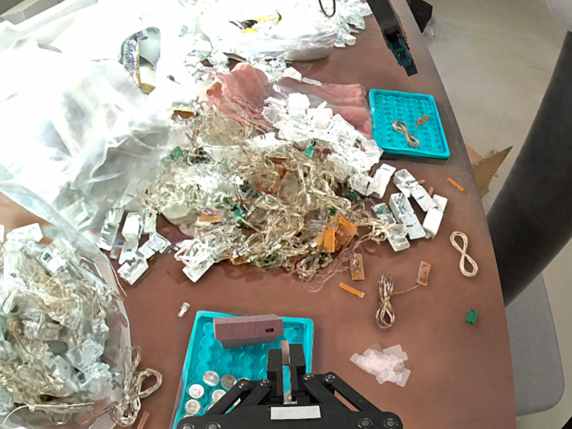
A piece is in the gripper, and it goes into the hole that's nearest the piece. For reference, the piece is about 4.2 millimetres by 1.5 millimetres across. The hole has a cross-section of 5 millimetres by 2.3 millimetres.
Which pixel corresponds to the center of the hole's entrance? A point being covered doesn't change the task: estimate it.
(269, 330)
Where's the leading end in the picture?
(284, 341)
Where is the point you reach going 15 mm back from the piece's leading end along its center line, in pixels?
(285, 357)
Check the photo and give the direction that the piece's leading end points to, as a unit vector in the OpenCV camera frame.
[-0.02, -0.16, 0.99]
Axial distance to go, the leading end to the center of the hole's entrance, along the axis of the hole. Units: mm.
Unclear when looking along the axis: probably 0 to 21 mm. A side view would settle it.
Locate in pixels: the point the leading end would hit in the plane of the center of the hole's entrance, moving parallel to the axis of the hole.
(283, 339)
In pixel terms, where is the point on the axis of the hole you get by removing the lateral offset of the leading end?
(270, 331)
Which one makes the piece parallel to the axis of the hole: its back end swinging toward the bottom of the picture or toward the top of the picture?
Up
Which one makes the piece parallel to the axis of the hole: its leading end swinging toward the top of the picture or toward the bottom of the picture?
Down
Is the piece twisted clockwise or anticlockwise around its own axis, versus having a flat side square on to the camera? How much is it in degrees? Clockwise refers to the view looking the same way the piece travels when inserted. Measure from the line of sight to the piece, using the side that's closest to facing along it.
Can't tell exactly from this view: somewhere between 30° clockwise and 5° anticlockwise. A closer look or another angle would help.
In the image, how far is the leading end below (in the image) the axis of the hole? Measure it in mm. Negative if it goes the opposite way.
6.2
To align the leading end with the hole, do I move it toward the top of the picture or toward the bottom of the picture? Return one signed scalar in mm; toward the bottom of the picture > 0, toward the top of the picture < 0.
-6.2
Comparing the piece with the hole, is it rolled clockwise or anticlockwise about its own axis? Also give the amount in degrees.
Can't tell exactly from this view: probably between 11° clockwise and 24° anticlockwise. I'd look again from closer, or from another side.
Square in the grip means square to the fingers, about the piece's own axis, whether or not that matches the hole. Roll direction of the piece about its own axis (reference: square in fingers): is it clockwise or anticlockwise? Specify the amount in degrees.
Hard to tell from this view: somewhere between 22° clockwise and 13° anticlockwise. I'd look again from closer, or from another side.
